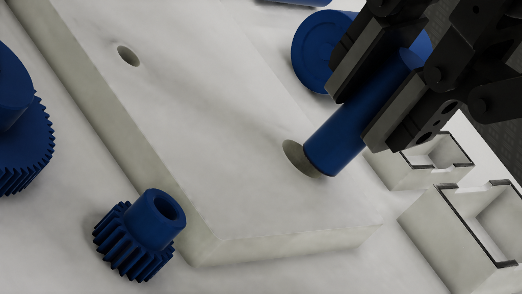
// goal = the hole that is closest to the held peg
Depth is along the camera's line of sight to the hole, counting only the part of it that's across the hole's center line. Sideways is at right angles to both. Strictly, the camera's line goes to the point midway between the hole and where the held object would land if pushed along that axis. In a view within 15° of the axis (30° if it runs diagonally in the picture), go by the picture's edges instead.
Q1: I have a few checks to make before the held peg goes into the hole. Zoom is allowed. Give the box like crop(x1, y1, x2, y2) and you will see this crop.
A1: crop(220, 50, 430, 260)
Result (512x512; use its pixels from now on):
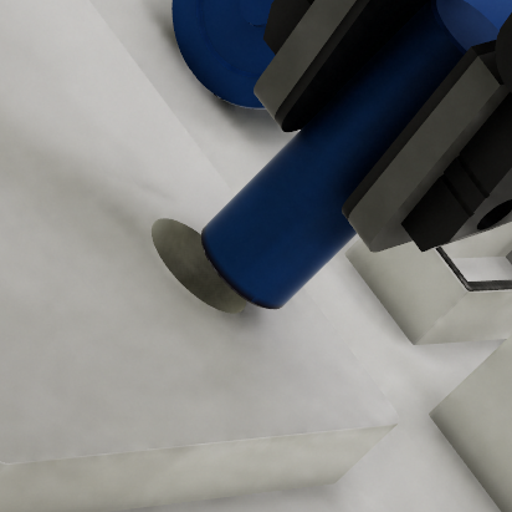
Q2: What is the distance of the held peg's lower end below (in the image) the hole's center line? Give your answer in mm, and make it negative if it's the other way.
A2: 4.5
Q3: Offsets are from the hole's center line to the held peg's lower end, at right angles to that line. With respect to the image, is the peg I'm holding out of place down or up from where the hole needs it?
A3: down
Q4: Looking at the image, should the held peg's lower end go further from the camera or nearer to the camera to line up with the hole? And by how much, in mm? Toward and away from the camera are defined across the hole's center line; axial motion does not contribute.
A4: Nearer, 0.2 mm
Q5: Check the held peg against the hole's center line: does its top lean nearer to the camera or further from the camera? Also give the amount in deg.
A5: Nearer, 1 degree
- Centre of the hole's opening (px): (199, 265)
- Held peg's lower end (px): (241, 268)
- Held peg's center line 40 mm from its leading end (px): (432, 78)
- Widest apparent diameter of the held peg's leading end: 112 px
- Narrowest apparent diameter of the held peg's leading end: 46 px
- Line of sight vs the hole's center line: 66 degrees
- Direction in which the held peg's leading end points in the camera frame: [-0.63, 0.64, 0.43]
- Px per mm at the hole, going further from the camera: 2.9
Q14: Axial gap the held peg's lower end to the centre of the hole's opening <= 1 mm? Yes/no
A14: No
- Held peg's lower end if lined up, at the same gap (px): (218, 246)
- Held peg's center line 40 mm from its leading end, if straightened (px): (433, 77)
